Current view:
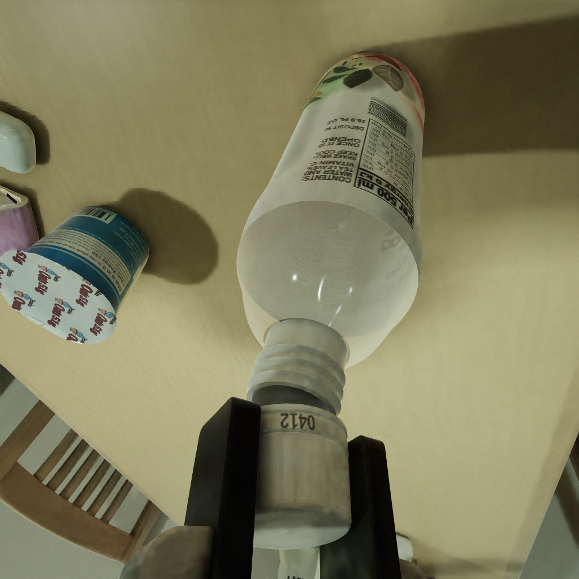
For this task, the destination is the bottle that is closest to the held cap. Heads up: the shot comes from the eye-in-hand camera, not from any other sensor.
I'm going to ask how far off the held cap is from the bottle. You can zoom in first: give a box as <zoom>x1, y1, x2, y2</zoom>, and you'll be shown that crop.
<zoom>170, 310, 400, 540</zoom>
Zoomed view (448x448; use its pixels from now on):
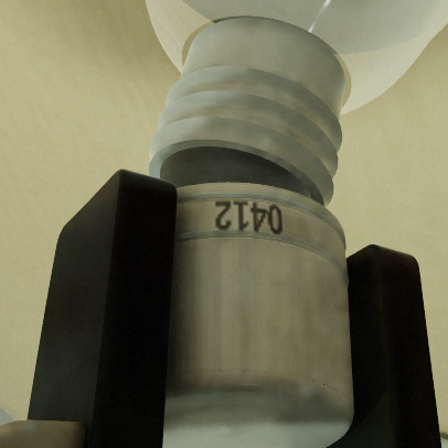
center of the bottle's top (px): (235, 191)
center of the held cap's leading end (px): (226, 243)
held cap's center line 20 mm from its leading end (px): (227, 400)
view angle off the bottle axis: 61°
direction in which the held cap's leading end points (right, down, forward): [-0.02, -0.69, 0.72]
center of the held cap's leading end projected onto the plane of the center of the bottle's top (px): (236, 204)
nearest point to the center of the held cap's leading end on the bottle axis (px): (224, 231)
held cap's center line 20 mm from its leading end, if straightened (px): (187, 396)
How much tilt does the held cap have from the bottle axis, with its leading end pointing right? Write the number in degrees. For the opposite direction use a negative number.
-14
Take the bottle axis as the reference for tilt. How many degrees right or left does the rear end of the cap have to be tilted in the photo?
14° left.
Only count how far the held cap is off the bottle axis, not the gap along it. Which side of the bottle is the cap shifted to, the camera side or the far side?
The far side, 3.3 mm.
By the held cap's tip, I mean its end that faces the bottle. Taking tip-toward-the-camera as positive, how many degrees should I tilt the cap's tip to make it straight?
3 degrees
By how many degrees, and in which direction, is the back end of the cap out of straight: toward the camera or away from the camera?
3°, toward the camera
